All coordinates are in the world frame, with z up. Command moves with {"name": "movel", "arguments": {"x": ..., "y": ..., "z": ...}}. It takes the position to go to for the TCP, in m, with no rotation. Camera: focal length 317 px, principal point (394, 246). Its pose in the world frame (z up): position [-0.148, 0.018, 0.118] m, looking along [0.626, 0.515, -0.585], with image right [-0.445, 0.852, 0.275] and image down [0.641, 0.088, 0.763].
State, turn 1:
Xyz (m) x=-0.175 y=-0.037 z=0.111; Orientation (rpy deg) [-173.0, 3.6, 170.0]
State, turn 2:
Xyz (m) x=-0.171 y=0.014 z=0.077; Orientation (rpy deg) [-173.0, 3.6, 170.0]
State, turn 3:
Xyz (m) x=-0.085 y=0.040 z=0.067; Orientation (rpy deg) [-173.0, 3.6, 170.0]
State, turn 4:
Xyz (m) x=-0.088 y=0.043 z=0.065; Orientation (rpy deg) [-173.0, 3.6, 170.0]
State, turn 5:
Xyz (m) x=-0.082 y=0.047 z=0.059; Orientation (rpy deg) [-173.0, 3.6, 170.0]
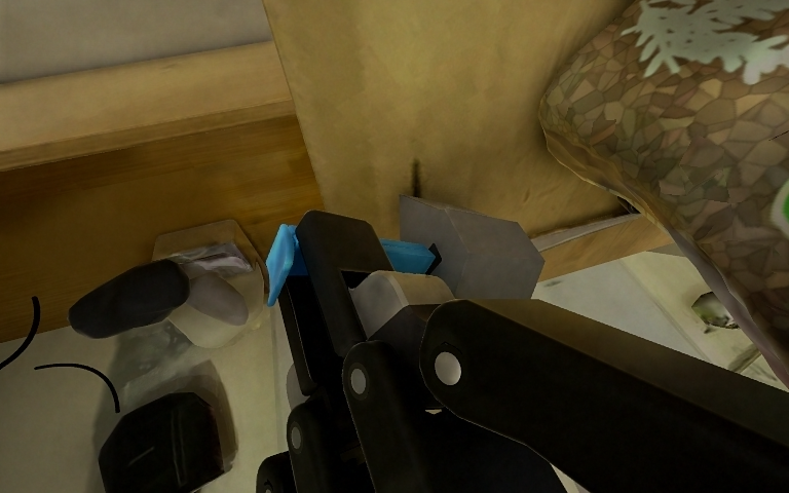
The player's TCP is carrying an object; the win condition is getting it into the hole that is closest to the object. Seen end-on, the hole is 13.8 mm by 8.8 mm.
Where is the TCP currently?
x=-0.082 y=0.047 z=0.059

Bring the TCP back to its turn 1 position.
{"name": "movel", "arguments": {"x": -0.175, "y": -0.037, "z": 0.111}}

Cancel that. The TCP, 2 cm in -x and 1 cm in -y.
{"name": "movel", "arguments": {"x": -0.102, "y": 0.037, "z": 0.059}}

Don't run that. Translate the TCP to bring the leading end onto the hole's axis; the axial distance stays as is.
{"name": "movel", "arguments": {"x": -0.083, "y": 0.047, "z": 0.058}}
